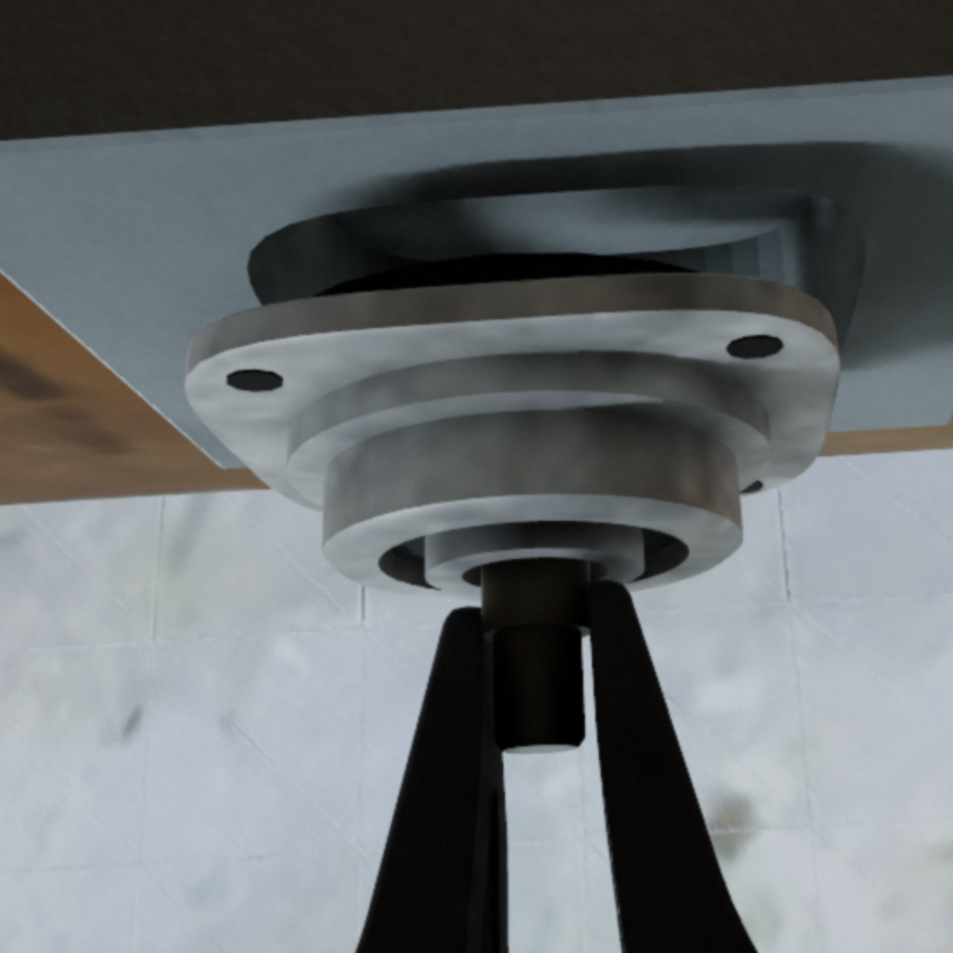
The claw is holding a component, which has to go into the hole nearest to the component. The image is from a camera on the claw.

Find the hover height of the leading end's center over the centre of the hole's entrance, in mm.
7 mm
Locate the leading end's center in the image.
(529, 368)
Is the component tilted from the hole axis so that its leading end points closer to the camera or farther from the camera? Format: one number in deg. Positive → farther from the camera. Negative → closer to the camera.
0.6
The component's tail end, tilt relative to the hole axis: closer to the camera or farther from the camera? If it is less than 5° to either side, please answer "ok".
ok
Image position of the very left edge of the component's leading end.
(258, 377)
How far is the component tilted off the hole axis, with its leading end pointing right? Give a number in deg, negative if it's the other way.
-0.2
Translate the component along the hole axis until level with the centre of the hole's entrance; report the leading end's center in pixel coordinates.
(527, 297)
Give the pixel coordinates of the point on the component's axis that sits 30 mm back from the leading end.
(538, 685)
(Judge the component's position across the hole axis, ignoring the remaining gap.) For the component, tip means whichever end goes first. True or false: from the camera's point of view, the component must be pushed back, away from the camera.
True
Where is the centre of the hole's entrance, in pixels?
(570, 324)
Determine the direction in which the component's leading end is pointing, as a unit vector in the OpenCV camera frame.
[-0.05, -0.93, 0.38]
